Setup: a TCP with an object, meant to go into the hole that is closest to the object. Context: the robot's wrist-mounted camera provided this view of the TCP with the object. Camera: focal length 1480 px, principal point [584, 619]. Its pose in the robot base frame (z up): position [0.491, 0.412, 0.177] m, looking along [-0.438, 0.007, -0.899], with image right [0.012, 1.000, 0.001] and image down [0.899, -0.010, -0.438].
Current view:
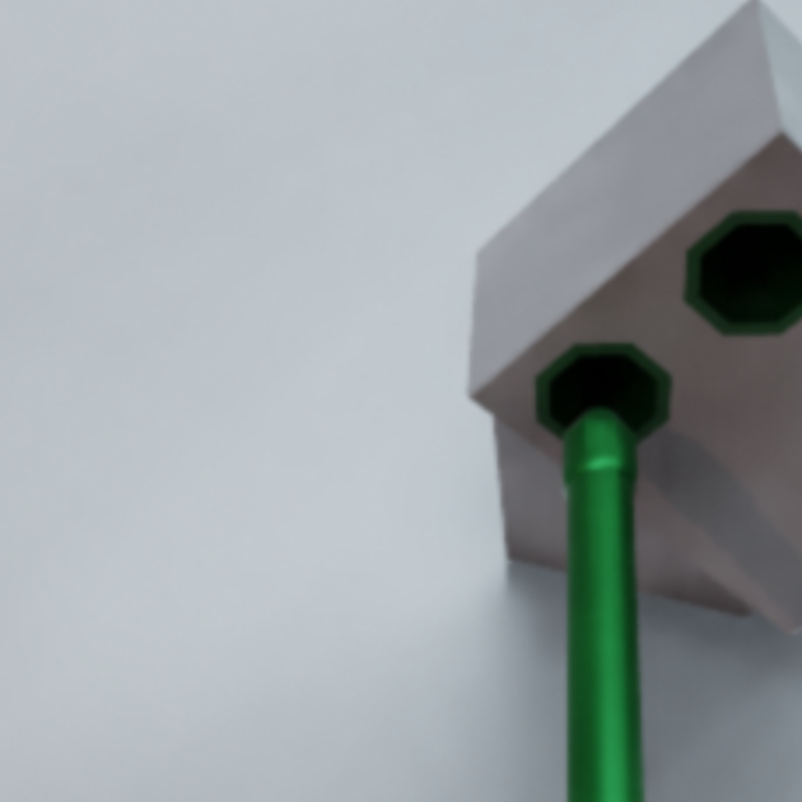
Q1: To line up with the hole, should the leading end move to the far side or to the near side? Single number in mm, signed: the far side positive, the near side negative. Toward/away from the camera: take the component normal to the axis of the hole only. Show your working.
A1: Leading end at [598, 416], hole at [603, 398]
Gap along the axis ≈ 4.5 mm
Pushed straight in, it lands at [597, 383]
Its miss has a component of 15.3 px to the near side
Scale that way ≈ 9.18 px/mm
Offset = 15.3 / 9.18 = 1.7 mm
So: 1.7

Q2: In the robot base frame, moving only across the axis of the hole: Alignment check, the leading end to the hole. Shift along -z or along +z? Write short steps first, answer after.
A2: Move right ≈ 0.4 mm, along [-0.01, 1.00, 0.03]
Move to the far side ≈ 1.7 mm, along [0.30, 0.03, -0.95]
z: 0.4 × 0.03 + 1.7 × -0.95 = -1.6 mm
So: -z

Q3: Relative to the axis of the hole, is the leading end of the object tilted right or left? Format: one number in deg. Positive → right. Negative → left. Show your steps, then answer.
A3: Leading end at [598, 416]
30 mm back along its center line: [603, 708]
If it were straight, that would be at [606, 687]
The difference has a component of 3.4 px left
At about 14.08 px/mm, that's 3.4 / 14.08 = 0.2 mm
Its rear end leans asin(0.2 / 30) = 0° that way
So: 0

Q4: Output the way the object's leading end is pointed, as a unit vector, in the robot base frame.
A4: [-0.98, 0.01, -0.22]

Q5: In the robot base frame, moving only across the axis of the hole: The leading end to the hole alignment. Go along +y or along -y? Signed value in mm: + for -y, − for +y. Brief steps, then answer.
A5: Move right ≈ 0.4 mm, along [-0.01, 1.00, 0.03]
Move to the far side ≈ 1.7 mm, along [0.30, 0.03, -0.95]
y: 0.4 × 1.0 + 1.7 × 0.03 = 0.5 mm
So: -0.5

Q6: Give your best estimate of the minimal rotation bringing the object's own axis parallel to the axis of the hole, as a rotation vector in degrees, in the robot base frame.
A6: [0, -5, 0]

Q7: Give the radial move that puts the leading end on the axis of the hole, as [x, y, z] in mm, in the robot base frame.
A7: [0.5, 0.5, -1.6]

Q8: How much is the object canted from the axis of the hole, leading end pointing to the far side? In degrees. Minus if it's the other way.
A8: -5

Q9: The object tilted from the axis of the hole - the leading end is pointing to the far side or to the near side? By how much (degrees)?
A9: 5° to the near side
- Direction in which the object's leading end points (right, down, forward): [-0.01, -0.78, 0.62]
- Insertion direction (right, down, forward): [-0.01, -0.73, 0.68]
